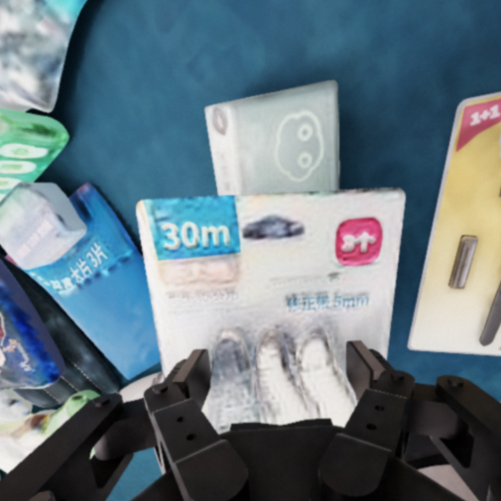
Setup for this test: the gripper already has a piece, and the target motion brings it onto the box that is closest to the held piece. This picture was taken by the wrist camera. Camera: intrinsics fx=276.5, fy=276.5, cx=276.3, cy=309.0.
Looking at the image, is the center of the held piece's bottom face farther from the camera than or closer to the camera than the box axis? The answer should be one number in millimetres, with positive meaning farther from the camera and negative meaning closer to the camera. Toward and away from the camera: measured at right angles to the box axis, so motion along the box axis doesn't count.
0
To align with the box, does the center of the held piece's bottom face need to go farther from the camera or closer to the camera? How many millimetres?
0 mm
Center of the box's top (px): (287, 322)
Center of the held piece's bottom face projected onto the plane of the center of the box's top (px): (286, 322)
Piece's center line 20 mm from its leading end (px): (280, 378)
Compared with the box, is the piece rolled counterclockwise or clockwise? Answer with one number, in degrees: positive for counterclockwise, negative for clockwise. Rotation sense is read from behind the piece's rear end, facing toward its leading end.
-2
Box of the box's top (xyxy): [198, 79, 342, 460]
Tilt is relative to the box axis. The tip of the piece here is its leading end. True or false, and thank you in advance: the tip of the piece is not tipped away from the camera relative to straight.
False
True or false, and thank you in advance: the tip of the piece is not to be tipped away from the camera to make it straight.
True
